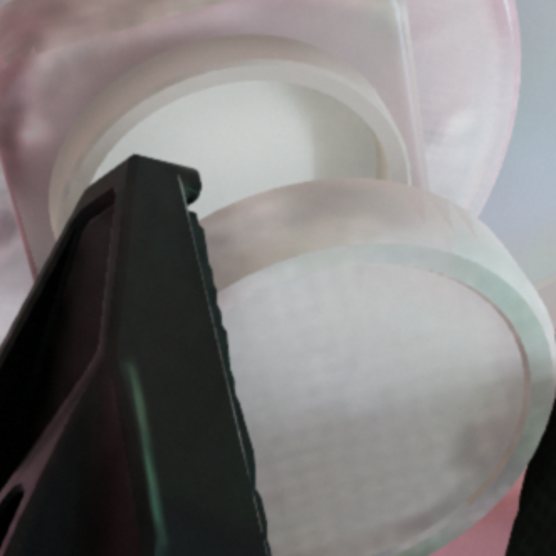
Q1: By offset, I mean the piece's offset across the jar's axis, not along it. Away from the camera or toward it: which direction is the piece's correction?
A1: Toward the camera.
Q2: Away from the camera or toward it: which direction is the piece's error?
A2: Away from the camera.
